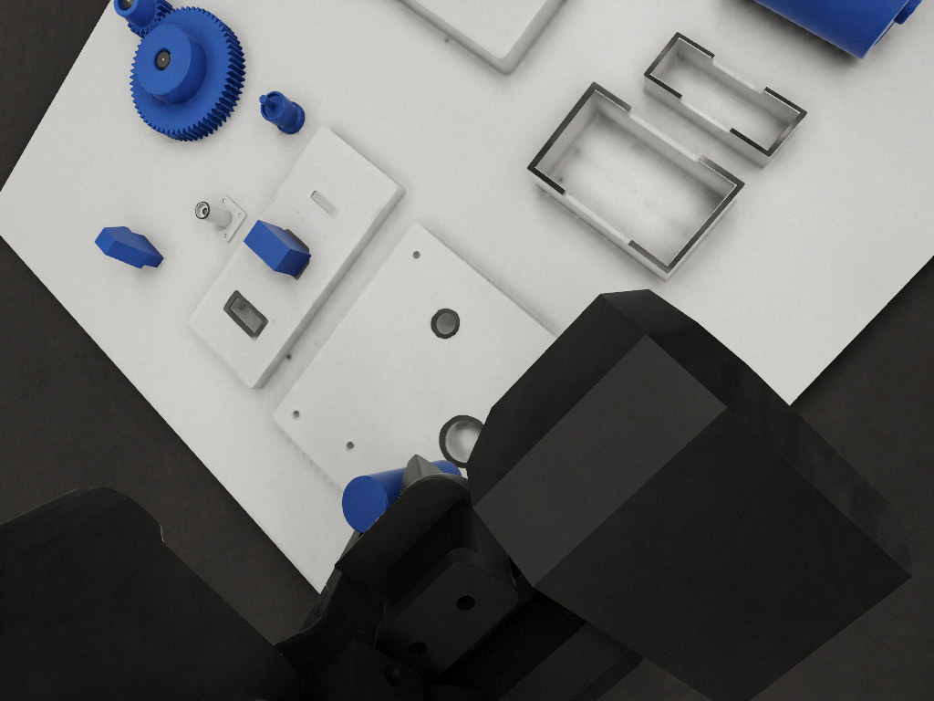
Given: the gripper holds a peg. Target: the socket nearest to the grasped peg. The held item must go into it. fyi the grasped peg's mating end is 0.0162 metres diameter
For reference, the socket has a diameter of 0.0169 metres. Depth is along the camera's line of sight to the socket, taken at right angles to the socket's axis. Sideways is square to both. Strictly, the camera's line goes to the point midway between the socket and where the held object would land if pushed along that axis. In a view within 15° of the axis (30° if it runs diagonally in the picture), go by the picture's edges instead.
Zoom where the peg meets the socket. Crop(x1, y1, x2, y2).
crop(360, 360, 530, 530)
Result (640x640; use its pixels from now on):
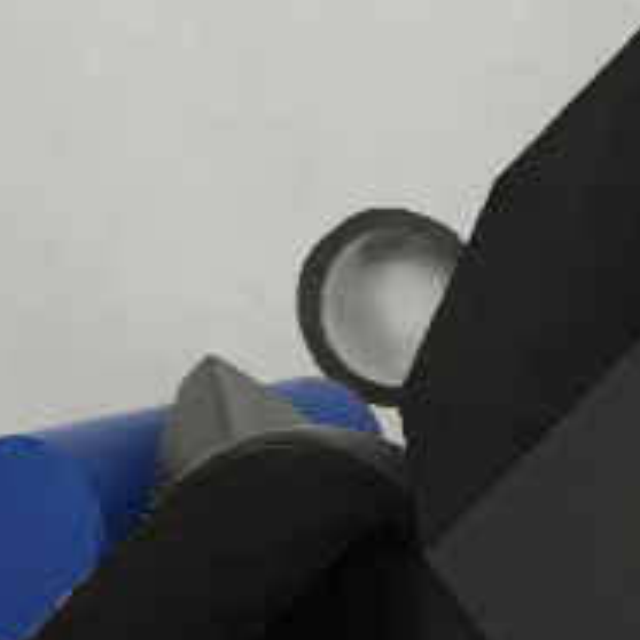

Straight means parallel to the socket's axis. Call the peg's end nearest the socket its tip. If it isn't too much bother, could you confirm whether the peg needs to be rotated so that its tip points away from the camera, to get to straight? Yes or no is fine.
Yes

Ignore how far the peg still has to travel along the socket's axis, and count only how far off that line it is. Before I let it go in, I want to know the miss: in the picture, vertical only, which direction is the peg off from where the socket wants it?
Down

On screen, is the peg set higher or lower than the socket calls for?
lower

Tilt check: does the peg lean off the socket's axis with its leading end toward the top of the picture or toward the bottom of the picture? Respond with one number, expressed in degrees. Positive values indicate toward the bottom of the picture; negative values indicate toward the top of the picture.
+7

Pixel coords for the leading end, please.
(315, 460)

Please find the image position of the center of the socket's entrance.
(393, 307)

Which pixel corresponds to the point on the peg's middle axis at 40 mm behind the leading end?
(82, 525)

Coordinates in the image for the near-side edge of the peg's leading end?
(382, 424)

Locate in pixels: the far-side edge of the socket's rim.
(327, 342)

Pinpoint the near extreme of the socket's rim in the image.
(460, 272)

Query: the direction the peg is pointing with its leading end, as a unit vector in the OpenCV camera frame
[0.43, 0.08, 0.90]

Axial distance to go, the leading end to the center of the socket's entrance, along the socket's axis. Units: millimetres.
26.3 mm

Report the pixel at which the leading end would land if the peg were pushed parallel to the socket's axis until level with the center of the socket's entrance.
(398, 410)

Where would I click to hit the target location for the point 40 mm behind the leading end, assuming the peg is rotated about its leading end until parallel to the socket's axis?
(142, 564)
